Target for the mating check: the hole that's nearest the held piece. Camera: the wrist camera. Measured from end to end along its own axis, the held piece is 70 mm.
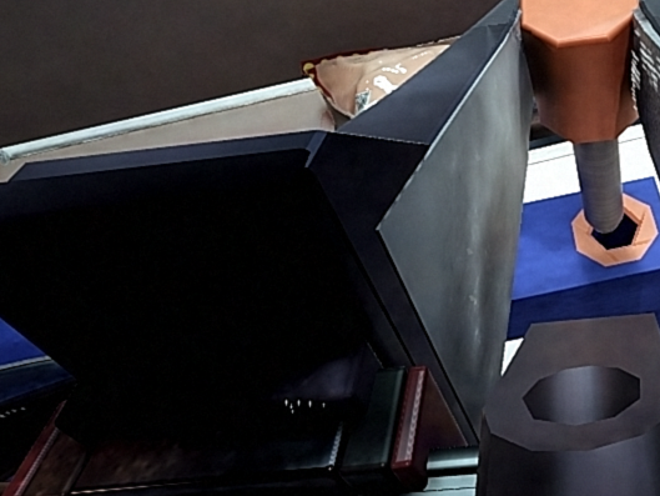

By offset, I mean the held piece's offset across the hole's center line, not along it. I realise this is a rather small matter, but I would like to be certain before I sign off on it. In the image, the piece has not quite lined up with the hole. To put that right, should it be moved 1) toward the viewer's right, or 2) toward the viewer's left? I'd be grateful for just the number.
1
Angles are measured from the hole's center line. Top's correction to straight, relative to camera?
3° away from the camera.
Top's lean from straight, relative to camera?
3° toward the camera.
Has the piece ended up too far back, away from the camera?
No
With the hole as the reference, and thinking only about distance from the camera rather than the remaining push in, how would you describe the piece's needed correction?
Further from the camera
